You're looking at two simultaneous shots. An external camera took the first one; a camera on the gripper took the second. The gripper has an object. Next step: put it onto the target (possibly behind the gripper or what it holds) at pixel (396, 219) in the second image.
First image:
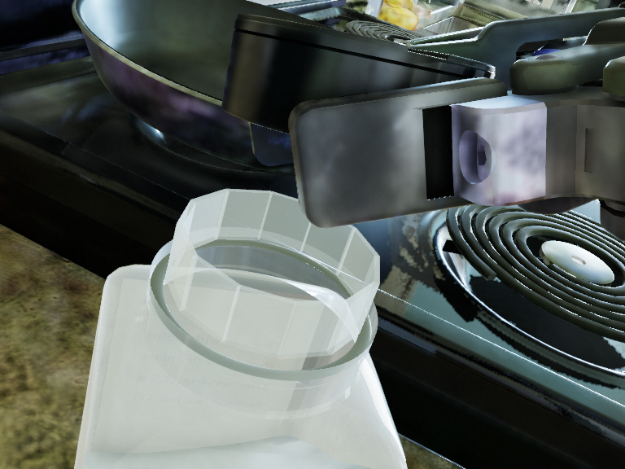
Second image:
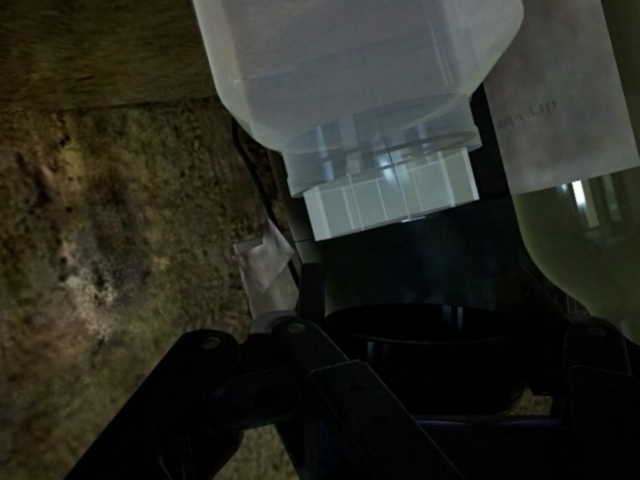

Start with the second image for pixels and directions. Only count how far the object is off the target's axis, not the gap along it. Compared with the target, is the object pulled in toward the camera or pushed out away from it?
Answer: Pulled in
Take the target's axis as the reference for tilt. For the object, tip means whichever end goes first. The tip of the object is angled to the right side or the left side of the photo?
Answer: It is angled to the right side.
